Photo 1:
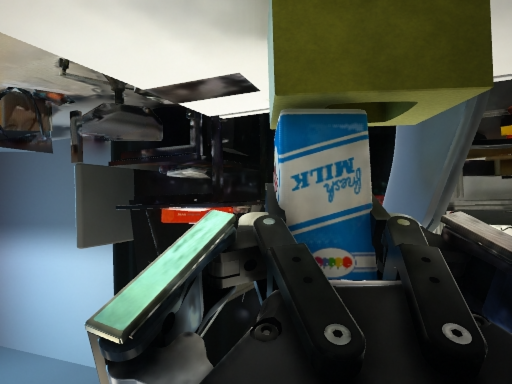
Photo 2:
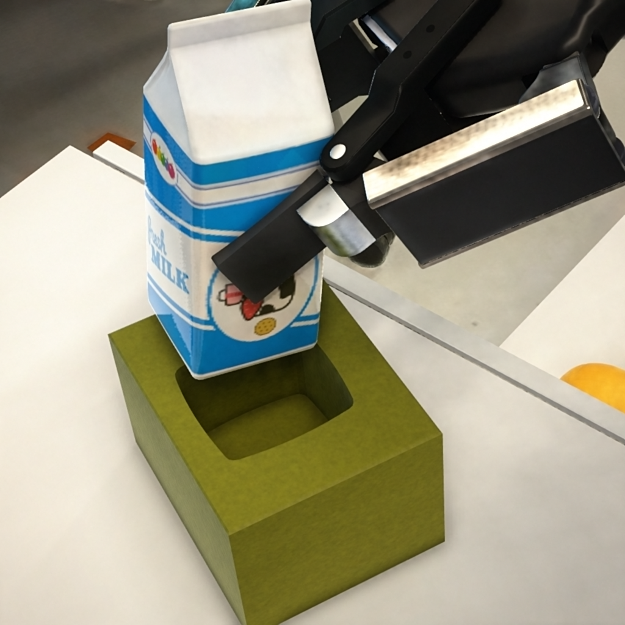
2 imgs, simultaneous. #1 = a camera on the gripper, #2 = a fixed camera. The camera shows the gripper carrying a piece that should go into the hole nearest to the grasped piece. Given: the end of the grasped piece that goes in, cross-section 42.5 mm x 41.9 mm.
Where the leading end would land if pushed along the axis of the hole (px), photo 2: (233, 335)

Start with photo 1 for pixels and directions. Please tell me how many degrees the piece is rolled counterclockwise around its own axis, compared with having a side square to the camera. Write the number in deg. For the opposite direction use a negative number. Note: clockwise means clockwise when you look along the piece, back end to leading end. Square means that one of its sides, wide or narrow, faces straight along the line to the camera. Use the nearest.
-11.1
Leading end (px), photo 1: (315, 124)
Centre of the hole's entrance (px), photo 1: (360, 114)
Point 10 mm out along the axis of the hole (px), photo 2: (259, 365)
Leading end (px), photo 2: (231, 325)
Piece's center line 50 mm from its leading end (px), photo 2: (235, 191)
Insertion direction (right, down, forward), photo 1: [-0.03, -1.00, 0.02]

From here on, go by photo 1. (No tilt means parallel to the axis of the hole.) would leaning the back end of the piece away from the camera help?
yes
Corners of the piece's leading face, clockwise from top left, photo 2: (146, 303), (264, 271), (319, 348), (195, 385)
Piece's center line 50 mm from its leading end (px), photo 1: (319, 225)
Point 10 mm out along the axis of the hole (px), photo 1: (361, 134)
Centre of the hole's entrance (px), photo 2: (263, 387)
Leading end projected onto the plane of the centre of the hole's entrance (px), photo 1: (315, 115)

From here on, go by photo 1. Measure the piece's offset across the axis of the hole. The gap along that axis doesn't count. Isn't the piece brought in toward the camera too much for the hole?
Yes
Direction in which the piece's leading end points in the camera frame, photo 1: [0.00, -0.98, 0.18]

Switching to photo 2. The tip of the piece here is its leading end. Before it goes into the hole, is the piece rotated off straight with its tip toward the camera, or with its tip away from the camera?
It's rotated with its tip toward the camera.

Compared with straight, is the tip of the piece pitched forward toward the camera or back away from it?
The tip is pitched forward toward the camera.

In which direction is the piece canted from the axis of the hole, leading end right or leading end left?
Left

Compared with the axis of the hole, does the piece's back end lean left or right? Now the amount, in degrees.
Right, 8.4°
